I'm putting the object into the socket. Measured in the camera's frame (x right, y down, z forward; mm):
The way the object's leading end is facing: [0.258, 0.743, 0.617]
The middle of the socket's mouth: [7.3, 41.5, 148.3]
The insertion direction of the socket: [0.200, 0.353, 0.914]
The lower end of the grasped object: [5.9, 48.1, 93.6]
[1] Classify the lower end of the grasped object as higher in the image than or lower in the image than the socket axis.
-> Lower

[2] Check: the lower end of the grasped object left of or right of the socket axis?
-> Right

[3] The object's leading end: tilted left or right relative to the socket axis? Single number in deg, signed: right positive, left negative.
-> 5

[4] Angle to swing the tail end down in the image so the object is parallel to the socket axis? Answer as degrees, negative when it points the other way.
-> 28
